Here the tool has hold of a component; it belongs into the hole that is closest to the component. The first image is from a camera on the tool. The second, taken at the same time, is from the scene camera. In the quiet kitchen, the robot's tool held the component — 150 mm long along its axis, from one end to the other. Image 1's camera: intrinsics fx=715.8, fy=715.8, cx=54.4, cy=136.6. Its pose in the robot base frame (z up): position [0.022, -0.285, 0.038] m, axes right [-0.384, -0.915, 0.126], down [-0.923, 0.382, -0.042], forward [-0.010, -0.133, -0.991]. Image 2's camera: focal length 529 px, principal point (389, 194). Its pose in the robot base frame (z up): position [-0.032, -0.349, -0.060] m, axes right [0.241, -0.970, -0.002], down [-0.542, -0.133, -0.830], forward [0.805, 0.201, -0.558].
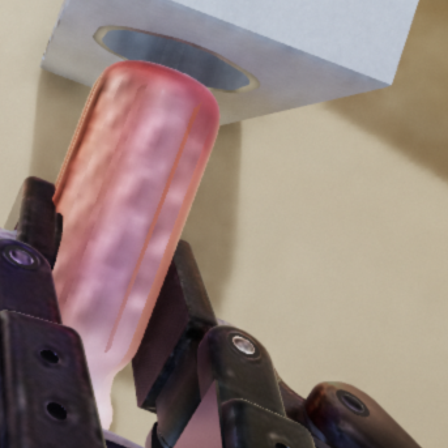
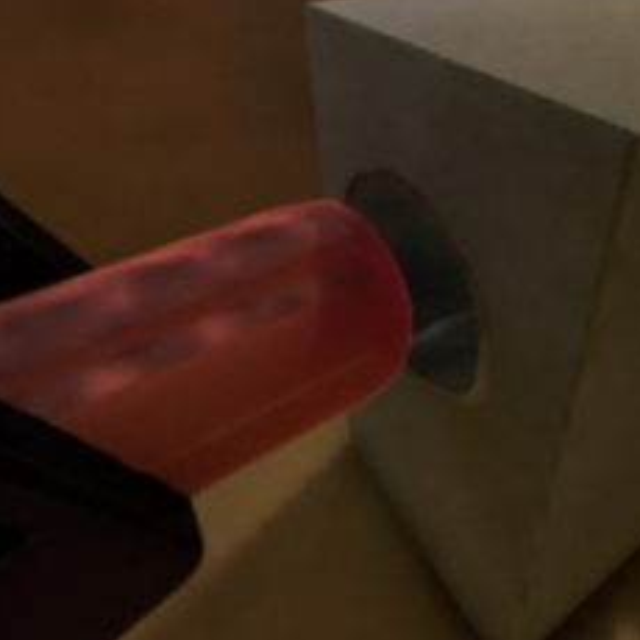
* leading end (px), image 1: (168, 71)
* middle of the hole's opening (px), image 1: (173, 61)
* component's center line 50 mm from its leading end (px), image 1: (87, 289)
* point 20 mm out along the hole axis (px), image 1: (144, 145)
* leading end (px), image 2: (382, 273)
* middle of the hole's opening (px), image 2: (405, 288)
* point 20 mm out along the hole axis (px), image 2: (284, 345)
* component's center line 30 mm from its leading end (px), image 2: (174, 366)
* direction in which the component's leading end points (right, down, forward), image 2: [0.84, -0.31, 0.43]
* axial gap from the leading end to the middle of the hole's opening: 3.4 mm
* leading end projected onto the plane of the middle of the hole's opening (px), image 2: (401, 265)
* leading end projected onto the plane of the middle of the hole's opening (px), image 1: (173, 56)

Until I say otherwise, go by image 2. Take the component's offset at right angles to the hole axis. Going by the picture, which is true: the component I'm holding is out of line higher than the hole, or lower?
higher

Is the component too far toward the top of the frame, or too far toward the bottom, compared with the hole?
Too far toward the top

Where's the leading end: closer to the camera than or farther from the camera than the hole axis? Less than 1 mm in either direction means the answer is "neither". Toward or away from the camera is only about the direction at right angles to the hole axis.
closer
